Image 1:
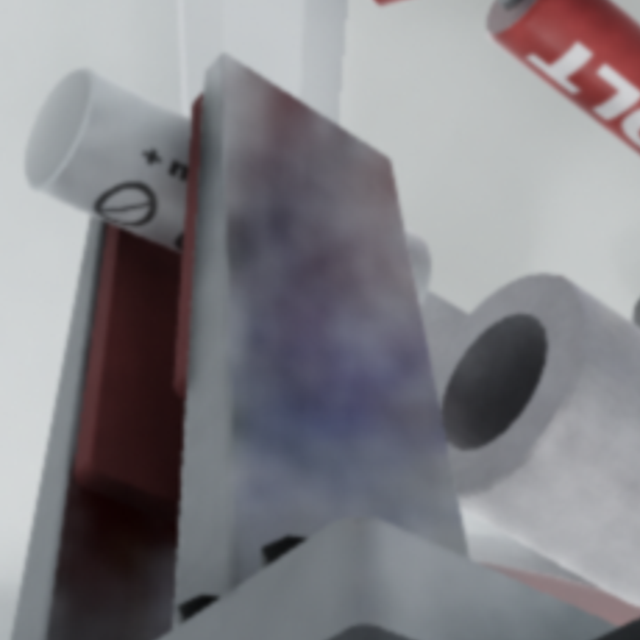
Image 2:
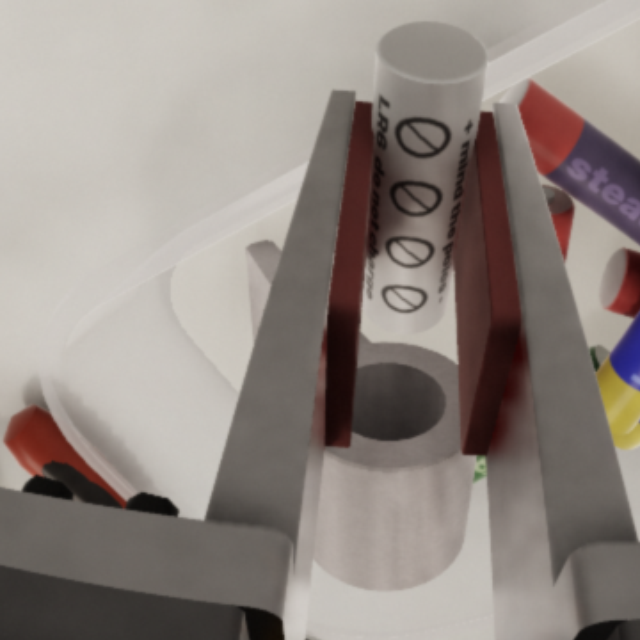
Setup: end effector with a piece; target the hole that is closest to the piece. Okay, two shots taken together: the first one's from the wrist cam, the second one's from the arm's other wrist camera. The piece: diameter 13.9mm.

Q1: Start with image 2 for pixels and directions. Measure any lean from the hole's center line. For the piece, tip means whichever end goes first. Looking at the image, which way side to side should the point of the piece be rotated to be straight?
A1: Right

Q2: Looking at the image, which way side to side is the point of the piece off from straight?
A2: Left

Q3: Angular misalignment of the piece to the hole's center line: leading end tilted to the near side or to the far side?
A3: Far side

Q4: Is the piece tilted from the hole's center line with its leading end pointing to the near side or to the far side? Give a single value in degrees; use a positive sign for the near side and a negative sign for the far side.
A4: -14

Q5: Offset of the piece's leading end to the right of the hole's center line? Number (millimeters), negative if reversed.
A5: 1.8

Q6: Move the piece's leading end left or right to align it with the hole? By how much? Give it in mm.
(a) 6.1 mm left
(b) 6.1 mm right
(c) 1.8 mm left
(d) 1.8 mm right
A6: c

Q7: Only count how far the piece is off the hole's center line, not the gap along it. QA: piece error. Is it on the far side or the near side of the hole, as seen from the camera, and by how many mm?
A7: Far side, 4.4 mm

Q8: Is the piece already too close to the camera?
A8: No
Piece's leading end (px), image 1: (403,288)
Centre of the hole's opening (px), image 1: (491,380)
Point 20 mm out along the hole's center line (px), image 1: (371,305)
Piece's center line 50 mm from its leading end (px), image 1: (55,126)
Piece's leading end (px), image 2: (403,309)
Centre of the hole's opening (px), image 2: (388,399)
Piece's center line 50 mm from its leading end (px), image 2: (432,48)
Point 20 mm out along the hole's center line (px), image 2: (391,306)
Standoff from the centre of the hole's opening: 16.4 mm
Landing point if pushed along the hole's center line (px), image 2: (399,383)
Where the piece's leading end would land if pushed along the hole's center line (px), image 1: (499,349)

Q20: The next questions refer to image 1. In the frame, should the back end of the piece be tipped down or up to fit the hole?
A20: up

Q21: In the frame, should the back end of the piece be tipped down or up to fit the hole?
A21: up

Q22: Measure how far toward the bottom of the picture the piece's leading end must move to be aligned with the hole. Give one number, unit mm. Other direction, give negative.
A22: 4.0

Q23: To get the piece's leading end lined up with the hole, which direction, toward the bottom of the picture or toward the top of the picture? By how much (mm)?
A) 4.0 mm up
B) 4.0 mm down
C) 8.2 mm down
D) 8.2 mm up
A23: B
